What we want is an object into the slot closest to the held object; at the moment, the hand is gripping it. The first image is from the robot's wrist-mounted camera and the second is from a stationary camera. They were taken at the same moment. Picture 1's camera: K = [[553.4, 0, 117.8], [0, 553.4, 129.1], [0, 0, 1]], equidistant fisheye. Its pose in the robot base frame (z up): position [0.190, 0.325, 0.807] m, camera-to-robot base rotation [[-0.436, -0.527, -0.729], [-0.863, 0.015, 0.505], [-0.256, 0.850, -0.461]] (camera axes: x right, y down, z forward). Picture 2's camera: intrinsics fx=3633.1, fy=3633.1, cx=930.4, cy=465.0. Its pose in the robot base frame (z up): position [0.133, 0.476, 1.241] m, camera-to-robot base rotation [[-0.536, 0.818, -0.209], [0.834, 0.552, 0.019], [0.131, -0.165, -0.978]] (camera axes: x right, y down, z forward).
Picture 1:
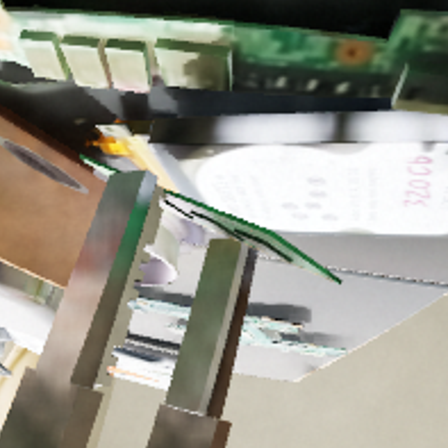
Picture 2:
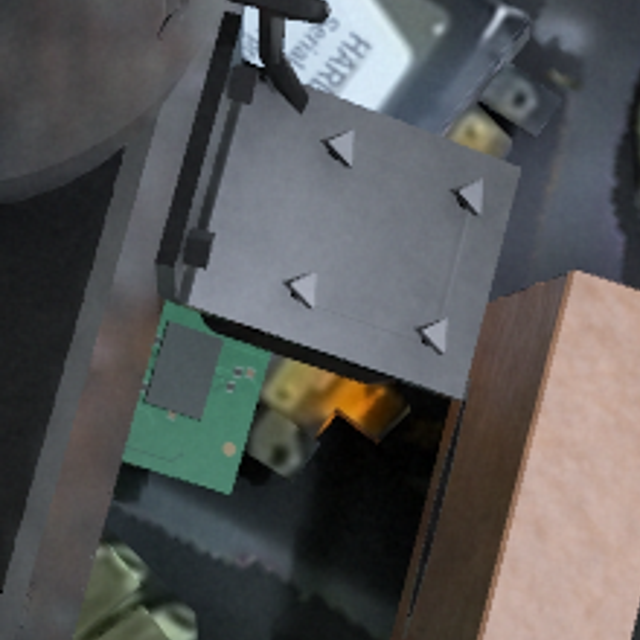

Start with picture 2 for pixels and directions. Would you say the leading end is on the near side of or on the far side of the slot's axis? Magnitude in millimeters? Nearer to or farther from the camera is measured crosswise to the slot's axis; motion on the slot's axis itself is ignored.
6.2 mm to the far side
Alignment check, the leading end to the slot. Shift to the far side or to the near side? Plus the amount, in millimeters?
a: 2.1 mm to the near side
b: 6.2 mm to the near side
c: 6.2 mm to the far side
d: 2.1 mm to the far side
b
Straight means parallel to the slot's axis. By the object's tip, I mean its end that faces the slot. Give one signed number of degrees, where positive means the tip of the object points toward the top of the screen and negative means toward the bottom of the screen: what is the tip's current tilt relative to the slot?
-1.7
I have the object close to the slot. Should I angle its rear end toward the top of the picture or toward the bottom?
Bottom
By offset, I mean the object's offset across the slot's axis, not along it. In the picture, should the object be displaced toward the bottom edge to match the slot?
Yes
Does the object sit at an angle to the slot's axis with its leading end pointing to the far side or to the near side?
far side
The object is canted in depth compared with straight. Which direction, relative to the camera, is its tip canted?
Away from the camera
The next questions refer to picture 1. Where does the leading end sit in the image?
(118, 180)
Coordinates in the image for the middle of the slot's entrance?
(43, 166)
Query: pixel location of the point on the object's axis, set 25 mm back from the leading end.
(173, 203)
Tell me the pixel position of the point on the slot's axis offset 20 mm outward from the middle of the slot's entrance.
(74, 176)
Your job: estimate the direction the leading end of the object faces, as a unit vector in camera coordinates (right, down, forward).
[-0.53, -0.15, 0.84]
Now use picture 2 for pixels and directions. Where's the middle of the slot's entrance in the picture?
(437, 507)
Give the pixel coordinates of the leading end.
(259, 389)
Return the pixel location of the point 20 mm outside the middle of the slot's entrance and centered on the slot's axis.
(299, 466)
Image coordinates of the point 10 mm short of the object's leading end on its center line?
(190, 366)
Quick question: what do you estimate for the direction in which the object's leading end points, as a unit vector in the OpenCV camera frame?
[0.84, 0.30, 0.45]
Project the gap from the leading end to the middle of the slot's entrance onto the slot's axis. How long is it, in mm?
26.8 mm
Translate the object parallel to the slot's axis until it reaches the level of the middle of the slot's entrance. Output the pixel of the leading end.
(442, 445)
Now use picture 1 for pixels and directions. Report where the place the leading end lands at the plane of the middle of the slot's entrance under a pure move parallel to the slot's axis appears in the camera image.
(73, 166)
